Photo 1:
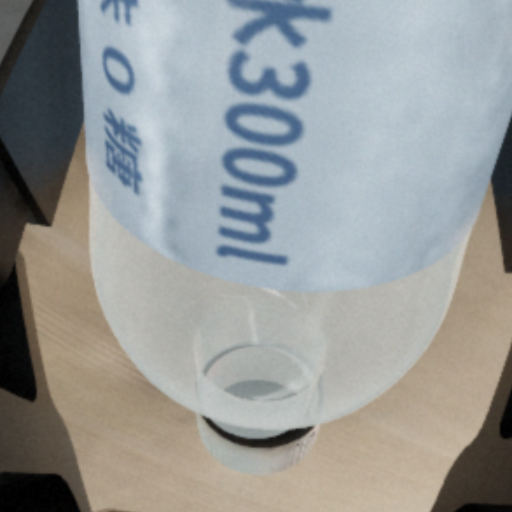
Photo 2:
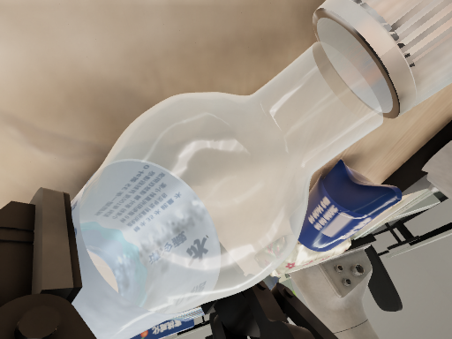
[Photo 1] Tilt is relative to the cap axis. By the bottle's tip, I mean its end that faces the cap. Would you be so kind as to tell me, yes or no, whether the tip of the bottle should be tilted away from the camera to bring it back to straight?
No
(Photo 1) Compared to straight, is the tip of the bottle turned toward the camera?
No
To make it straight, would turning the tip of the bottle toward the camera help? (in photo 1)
Yes
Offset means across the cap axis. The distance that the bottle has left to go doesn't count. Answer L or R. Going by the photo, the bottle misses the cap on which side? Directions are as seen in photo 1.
L
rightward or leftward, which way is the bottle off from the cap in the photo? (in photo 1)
leftward
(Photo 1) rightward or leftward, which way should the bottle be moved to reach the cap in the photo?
rightward
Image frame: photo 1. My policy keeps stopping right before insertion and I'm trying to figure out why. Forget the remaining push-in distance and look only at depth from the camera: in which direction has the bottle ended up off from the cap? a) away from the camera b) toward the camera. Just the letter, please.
b
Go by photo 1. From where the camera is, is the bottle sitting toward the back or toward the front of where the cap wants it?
front
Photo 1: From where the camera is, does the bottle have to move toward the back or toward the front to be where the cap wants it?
back
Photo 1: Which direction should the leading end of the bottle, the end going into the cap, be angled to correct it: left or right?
right
